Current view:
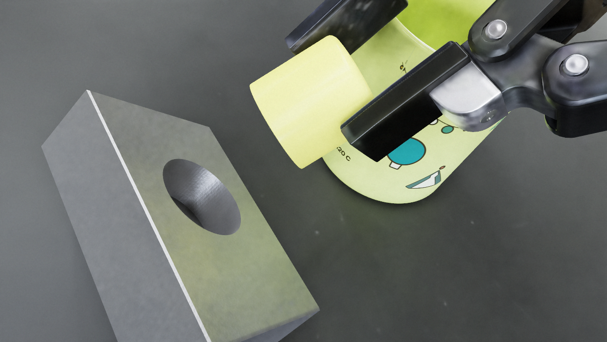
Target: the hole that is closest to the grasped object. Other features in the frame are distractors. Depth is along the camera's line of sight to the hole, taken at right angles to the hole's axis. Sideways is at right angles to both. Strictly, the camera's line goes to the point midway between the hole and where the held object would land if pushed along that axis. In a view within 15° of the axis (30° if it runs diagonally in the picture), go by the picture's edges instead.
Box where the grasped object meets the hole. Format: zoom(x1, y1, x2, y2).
zoom(110, 0, 410, 300)
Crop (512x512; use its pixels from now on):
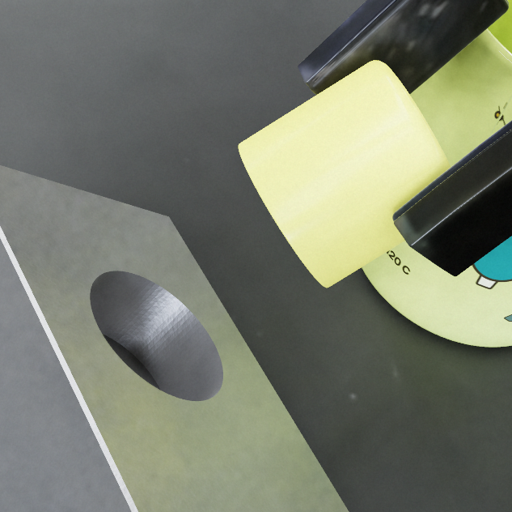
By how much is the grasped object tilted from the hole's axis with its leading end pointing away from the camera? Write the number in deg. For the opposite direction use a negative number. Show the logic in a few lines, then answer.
If it were straight, the grasped object would be seen about 74° from end-on
It's seen about 84° from end-on
Its tail end leans 84 - 74 = 10° farther from the camera, so its leading end points closer to the camera
So: -10
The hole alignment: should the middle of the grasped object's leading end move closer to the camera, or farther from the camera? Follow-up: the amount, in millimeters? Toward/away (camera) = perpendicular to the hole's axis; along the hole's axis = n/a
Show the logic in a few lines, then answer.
Leading end at (284, 216), hole at (160, 333)
Gap along the axis ≈ 34.3 mm
Pushed straight in, it lands at (165, 332)
Its miss has a component of 4.2 px farther from the camera
Scale that way ≈ 2.51 px/mm
Offset = 4.2 / 2.51 = 1.7 mm
So: closer, 1.7 mm
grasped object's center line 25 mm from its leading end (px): (401, 144)
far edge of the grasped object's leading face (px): (289, 208)
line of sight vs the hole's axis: 61°
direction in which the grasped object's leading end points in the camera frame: [-0.85, 0.51, 0.11]
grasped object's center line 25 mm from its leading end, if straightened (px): (383, 120)
